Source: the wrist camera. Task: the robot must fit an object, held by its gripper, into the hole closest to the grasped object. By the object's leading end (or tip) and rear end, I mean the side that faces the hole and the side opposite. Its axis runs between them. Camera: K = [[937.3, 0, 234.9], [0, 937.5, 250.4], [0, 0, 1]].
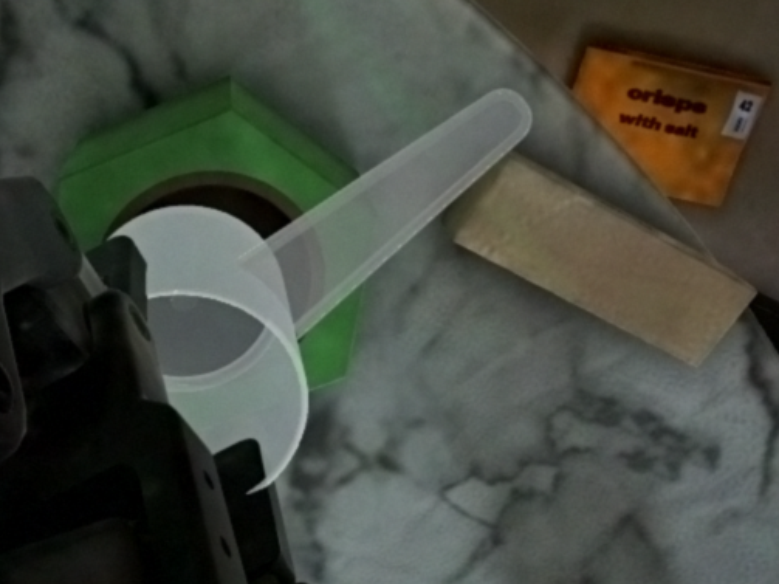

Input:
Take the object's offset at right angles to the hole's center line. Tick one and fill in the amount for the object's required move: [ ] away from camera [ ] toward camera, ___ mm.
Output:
Toward camera, 2.4 mm
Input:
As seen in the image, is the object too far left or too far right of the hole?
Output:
Too far left
